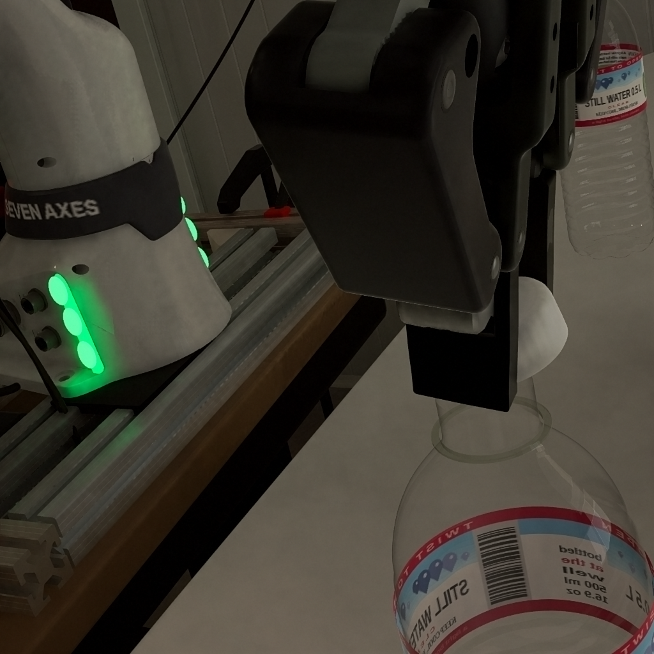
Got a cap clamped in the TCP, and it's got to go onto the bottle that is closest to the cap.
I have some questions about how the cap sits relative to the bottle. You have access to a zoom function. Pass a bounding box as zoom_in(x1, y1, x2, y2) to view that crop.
zoom_in(370, 220, 630, 480)
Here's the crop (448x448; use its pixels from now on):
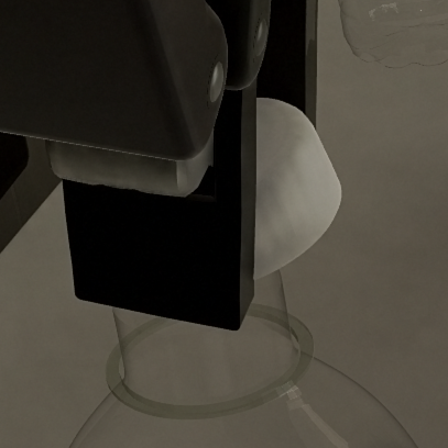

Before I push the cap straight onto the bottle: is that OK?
Not yet. Swing the cap's rear end 12.6 deg to the right and 3.0 deg further from the camera, pivoting on its bottom. Shift the cap 7 mm to the left and 4 mm nearer to the camera. Then guide it straight on.
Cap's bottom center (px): (238, 226)
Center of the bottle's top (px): (195, 289)
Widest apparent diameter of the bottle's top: 173 px
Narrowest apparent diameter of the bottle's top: 84 px
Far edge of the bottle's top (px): (189, 249)
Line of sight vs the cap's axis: 59.8 deg
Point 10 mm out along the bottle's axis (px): (183, 222)
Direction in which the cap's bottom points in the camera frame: [0.43, 0.80, 0.42]
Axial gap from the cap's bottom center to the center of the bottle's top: 6 mm
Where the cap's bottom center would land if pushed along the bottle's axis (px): (245, 266)
